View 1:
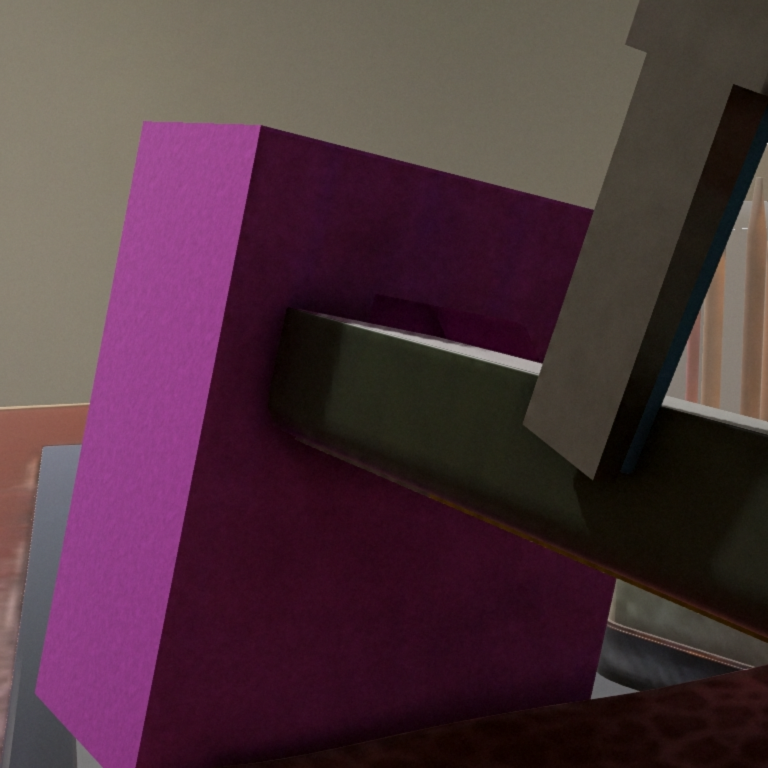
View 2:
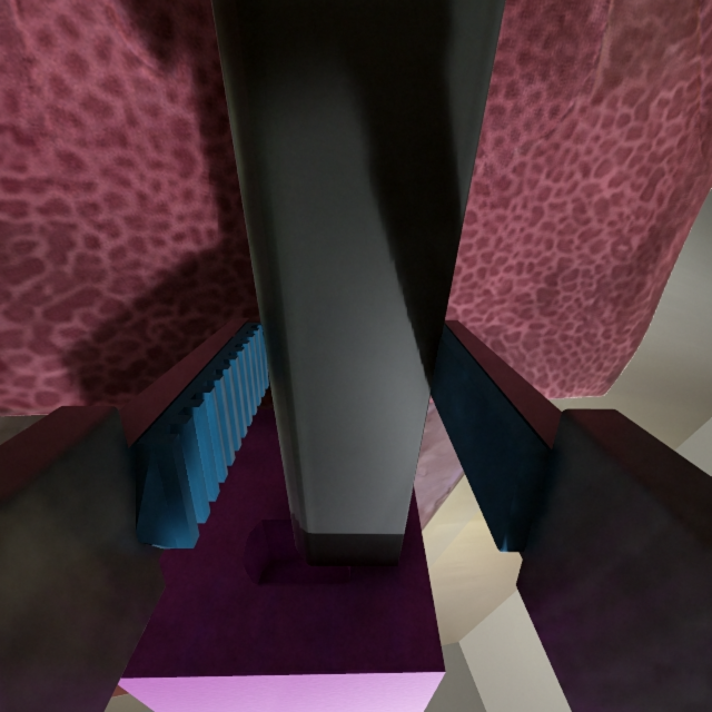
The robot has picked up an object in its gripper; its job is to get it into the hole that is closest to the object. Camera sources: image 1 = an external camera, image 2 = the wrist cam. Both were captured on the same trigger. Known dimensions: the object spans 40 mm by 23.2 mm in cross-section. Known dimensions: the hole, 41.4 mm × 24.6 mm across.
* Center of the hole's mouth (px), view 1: (452, 373)
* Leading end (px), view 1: (365, 384)
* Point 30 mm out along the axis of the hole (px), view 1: (543, 399)
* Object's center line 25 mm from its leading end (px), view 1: (435, 407)
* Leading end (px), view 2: (346, 536)
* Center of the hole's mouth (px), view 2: (297, 549)
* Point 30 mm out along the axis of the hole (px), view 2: (290, 506)
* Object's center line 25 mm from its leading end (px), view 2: (346, 501)
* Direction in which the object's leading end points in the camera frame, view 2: [-0.02, 0.81, 0.58]
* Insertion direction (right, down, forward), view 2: [-0.02, 0.81, 0.59]
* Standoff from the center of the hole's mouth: 0 mm
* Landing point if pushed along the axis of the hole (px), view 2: (346, 536)
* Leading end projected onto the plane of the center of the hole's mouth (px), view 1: (365, 384)

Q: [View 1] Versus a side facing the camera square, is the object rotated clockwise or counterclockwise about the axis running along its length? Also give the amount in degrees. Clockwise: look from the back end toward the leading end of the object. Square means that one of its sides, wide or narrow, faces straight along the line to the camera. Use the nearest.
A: 7° counterclockwise

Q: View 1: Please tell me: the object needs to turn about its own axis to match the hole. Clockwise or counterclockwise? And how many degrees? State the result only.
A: 1° counterclockwise

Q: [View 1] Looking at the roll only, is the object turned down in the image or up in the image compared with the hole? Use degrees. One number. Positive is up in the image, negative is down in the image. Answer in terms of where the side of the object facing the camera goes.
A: +1

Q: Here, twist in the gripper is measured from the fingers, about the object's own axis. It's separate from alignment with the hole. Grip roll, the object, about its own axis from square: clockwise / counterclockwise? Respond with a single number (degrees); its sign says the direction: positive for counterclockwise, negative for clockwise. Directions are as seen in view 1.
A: 0

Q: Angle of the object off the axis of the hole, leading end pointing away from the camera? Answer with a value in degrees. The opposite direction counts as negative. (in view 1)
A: 0

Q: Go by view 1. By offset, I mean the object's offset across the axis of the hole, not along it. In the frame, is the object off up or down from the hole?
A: down

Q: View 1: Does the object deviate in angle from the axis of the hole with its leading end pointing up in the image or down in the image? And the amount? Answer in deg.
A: 0°

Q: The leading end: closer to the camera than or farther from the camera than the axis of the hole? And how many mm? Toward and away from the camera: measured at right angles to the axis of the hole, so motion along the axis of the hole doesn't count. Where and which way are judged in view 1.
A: 18 mm closer

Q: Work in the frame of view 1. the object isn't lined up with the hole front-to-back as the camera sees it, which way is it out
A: forward, toward the camera

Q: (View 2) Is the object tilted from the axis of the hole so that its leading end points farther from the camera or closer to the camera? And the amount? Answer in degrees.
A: 0°

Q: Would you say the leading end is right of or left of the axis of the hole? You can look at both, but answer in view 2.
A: Right

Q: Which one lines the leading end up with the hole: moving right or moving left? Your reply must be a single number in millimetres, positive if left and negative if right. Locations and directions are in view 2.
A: +19
